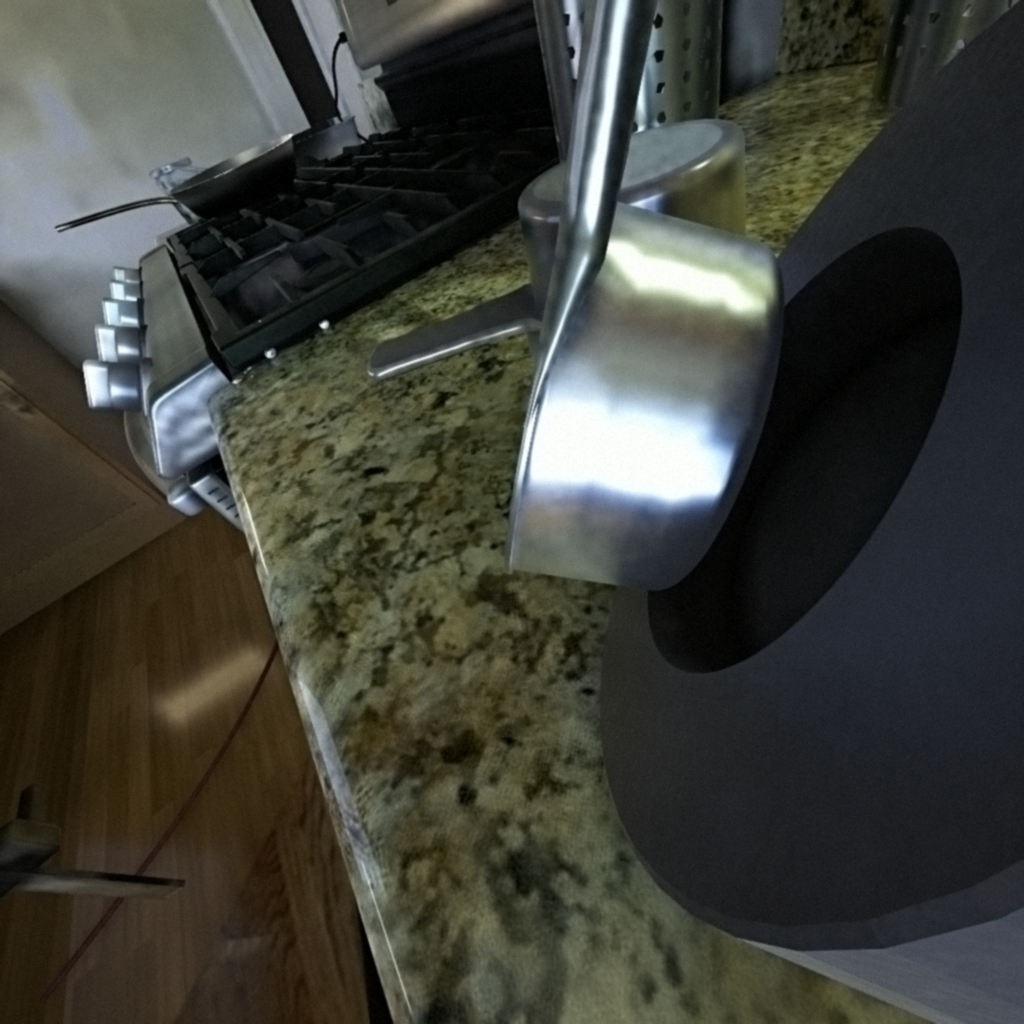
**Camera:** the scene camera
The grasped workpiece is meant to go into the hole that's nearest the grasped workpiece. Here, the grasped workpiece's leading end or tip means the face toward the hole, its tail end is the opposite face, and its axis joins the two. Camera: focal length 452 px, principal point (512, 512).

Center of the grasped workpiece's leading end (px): (697, 431)
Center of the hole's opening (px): (744, 464)
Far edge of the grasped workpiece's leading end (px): (665, 421)
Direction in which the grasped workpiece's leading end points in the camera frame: [0.97, 0.22, -0.07]
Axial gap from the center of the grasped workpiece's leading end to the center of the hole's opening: 6.3 mm
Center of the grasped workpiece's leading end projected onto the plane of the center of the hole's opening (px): (733, 445)
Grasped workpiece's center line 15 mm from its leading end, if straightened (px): (612, 398)
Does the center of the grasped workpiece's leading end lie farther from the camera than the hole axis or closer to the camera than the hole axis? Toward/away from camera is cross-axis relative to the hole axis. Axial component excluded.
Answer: Farther
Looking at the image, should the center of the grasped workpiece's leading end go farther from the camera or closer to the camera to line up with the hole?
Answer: Closer
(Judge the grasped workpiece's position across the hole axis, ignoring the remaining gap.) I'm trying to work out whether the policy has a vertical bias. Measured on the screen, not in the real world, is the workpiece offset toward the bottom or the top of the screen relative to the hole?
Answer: Top
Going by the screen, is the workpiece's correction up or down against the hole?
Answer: The correction is down on the screen.
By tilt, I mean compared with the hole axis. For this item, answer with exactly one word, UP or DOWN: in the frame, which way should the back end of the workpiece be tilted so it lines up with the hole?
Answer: UP
